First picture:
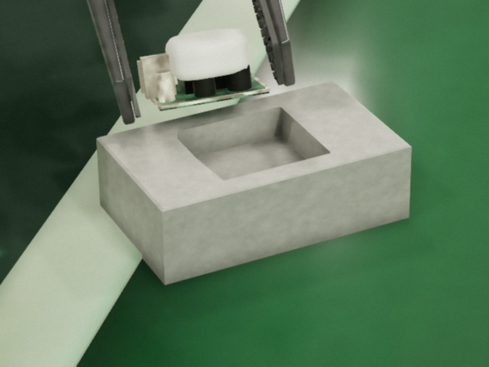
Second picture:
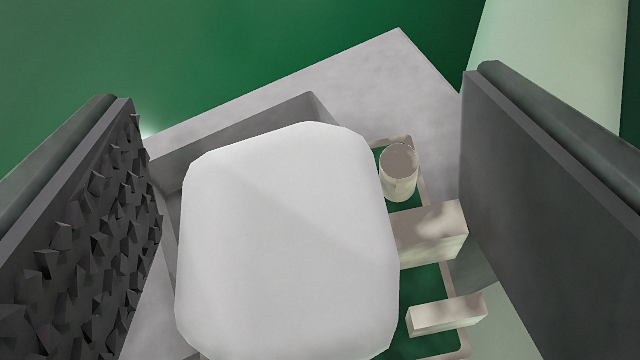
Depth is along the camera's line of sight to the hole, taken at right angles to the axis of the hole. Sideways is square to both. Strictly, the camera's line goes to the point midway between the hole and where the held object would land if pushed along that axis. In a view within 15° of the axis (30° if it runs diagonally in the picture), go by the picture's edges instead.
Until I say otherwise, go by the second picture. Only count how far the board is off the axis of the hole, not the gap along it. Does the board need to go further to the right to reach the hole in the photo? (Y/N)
N

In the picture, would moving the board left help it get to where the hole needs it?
Yes

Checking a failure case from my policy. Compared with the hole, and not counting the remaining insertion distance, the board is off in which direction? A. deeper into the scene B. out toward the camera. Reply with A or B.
B

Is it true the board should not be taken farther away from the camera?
No

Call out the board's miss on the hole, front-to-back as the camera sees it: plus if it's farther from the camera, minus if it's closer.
-29 mm

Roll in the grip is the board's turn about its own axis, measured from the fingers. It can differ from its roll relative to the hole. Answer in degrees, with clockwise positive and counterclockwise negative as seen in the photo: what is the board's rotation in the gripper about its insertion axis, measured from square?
-6°

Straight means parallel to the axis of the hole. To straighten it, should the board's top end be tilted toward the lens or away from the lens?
Away from the lens, 17 degrees.

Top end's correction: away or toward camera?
away

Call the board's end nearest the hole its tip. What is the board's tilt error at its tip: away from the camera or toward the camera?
The tip is off by 17° away from the camera.

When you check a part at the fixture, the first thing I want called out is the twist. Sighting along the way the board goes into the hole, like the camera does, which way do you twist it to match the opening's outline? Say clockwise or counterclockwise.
counterclockwise

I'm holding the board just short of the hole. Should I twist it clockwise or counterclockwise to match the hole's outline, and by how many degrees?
Counterclockwise, 14 degrees.
